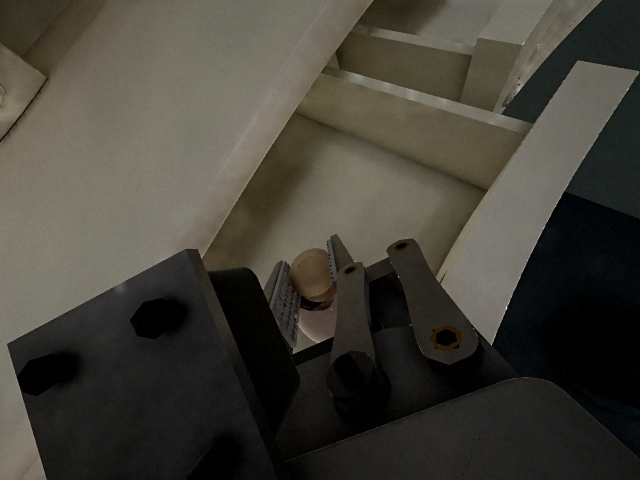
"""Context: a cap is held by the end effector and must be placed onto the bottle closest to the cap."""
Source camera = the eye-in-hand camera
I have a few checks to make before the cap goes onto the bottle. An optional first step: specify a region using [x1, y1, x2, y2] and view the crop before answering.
[270, 240, 370, 340]
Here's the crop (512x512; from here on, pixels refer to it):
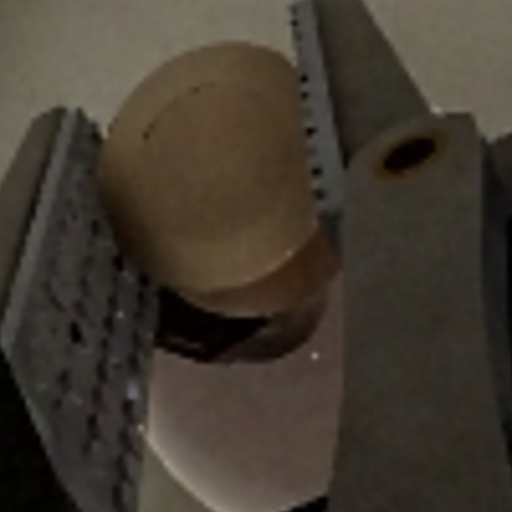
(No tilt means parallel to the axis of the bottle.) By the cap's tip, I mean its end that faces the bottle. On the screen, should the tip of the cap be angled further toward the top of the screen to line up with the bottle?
Yes
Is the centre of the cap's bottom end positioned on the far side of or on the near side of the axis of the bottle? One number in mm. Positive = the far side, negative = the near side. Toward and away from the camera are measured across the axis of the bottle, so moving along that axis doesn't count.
-6.9
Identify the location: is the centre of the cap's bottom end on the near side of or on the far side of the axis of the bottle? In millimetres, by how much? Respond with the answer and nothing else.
6.9 mm to the near side
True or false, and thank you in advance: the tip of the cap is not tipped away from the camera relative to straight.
True
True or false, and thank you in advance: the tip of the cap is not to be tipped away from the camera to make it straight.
False
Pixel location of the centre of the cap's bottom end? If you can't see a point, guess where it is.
(256, 196)
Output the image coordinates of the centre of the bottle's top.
(195, 266)
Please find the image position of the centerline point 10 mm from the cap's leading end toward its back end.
(227, 172)
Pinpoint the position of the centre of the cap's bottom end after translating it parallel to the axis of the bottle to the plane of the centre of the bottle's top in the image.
(273, 205)
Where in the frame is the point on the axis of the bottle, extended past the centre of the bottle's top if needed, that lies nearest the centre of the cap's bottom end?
(174, 260)
